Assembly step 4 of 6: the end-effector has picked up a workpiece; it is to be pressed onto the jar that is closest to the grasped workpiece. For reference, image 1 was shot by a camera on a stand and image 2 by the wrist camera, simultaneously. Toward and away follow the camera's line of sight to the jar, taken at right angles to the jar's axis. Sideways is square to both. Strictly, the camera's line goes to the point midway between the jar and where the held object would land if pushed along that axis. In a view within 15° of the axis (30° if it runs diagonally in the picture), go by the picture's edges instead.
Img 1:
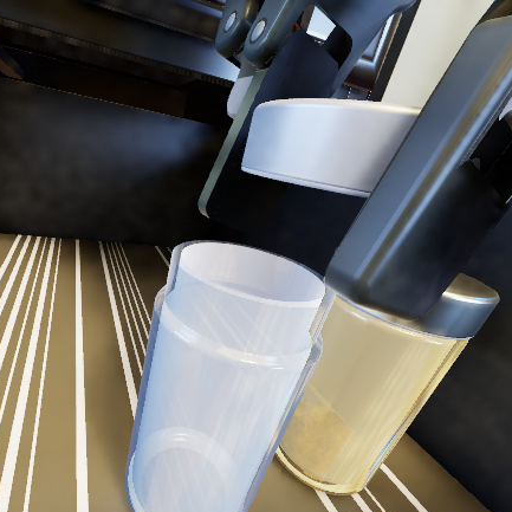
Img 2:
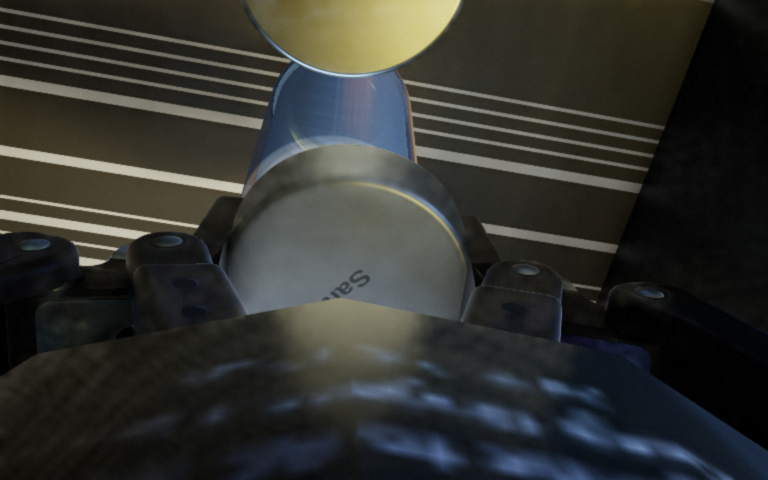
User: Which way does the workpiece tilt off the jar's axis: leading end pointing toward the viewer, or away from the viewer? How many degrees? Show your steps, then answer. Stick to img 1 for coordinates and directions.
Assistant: Leading end at [339, 186]
10 mm back along its center line: [357, 137]
If it were straight, that would be at [358, 137]
The difference has a component of 0.1 px toward the viewer
At about 0.77 px/mm, that's 0.1 / 0.77 = 0.1 mm
Its tail end leans asin(0.1 / 10) = 1° that way, so its leading end points away from the viewer
So: 1 degree away

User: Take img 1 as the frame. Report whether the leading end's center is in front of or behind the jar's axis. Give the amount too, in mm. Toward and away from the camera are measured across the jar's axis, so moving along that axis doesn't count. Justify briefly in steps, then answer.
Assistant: Img 1: leading end at [339, 186], jar at [238, 307]
Img 2: leading end at [349, 248], jar at [330, 225]
Let g be the gap along the axis, d the offset away from img 1's camera, and s the offset to the right in img 1
s ≈ 12.7 mm
In img 1 it looks 32.2 mm out along the axis: 0.9 g + 0.43 d - 0.04 s = 32.2
In img 2 it looks 4.1 mm out along the axis: 0.5 g - 0.61 d - 0.62 s = 4.1
Solving: g = 32.9 mm, d = 7.3 mm
So: 7.3 mm behind

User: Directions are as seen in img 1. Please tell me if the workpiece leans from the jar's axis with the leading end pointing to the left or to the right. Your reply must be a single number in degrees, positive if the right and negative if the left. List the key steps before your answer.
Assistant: Leading end at [339, 186]
10 mm back along its center line: [357, 137]
If it were straight, that would be at [358, 137]
The difference has a component of 1.1 px to the left
At about 5.25 px/mm, that's 1.1 / 5.25 = 0.2 mm
Its tail end leans asin(0.2 / 10) = 1° that way, so its leading end points to the right
So: 1

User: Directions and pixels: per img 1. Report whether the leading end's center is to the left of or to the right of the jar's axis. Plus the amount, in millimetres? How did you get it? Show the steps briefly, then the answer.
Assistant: Leading end at [339, 186], jar at [238, 307]
Gap along the axis ≈ 32.8 mm
Pushed straight on, it lands at [290, 312]
Its miss has a component of 50.7 px to the right
Scale that way ≈ 3.98 px/mm
Offset = 50.7 / 3.98 = 12.7 mm
So: 12.7 mm right
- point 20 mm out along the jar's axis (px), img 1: [261, 232]
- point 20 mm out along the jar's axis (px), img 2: [326, 272]
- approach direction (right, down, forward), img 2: [-0.01, -0.51, 0.86]
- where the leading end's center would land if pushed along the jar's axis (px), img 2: [352, 172]

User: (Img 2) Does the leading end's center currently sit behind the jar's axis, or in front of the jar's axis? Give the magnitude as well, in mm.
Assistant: 14.0 mm in front
